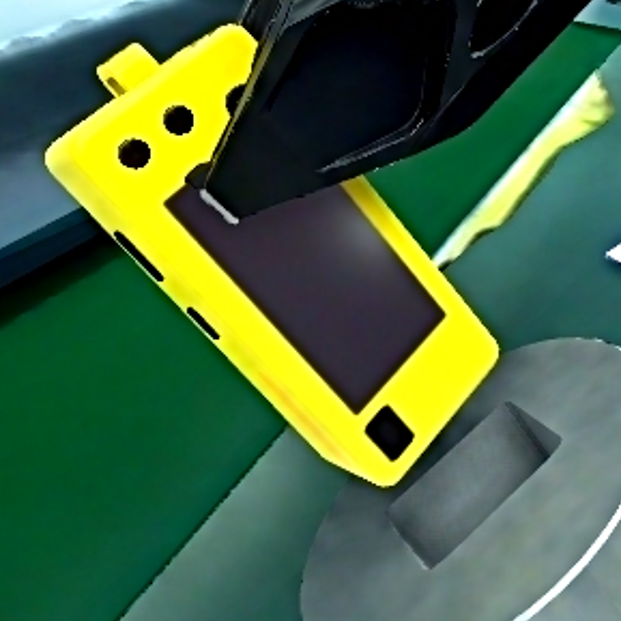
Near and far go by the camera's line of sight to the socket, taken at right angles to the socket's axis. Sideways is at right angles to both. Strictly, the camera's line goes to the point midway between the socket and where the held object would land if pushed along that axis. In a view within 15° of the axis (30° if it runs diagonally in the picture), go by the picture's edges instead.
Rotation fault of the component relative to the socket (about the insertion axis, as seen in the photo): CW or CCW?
CCW

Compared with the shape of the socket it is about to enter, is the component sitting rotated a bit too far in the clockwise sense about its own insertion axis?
No

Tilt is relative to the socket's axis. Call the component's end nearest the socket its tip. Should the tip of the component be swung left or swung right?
It should be swung left.

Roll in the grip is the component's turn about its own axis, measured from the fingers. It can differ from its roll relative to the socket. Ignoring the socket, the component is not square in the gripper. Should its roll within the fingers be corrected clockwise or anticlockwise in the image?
Clockwise

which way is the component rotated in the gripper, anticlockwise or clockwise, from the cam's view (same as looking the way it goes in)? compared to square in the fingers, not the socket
anticlockwise
